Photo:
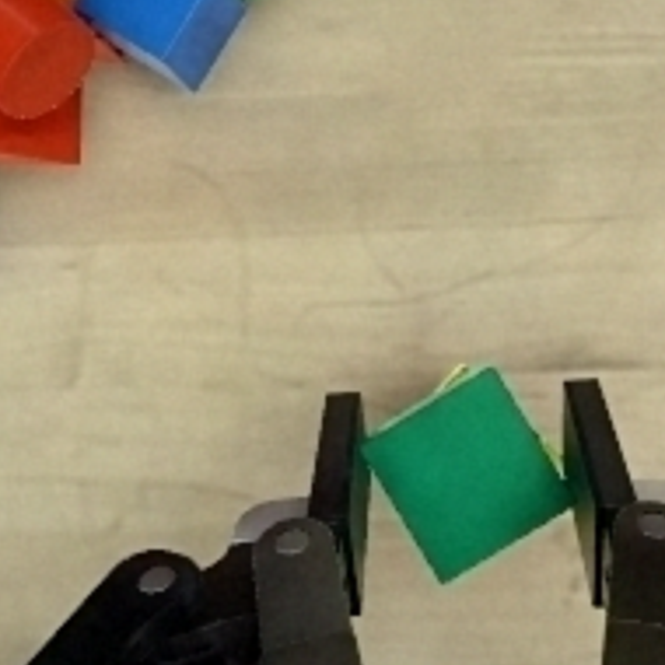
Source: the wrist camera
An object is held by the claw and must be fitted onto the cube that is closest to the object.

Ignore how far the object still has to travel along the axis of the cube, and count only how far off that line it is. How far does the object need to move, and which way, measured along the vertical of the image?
1 mm toward the bottom
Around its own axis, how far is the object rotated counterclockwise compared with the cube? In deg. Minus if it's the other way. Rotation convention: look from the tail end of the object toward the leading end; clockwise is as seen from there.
-16
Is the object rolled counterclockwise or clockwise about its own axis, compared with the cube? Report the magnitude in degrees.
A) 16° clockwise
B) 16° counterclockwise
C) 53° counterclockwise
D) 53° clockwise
A
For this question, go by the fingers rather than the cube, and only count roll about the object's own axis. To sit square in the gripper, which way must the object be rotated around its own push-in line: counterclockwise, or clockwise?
It must be rotated clockwise, by 28 degrees.
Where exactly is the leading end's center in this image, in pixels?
(465, 455)
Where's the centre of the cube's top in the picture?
(469, 460)
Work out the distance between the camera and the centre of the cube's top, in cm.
18.9 cm
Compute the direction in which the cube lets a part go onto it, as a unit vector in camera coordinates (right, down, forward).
[0.04, 0.04, 1.00]
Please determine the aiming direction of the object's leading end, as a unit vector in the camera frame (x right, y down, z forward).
[0.04, 0.04, 1.00]
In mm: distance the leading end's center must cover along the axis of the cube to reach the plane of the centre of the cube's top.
Can't tell exactly from nearly end-on: probably 0 to 7 mm. A side view would help.
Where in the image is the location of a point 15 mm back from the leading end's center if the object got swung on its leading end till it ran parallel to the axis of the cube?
(466, 464)
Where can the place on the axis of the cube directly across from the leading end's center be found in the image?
(469, 462)
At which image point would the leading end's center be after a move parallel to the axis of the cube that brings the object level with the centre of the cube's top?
(465, 453)
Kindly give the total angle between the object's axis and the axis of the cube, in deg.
0°
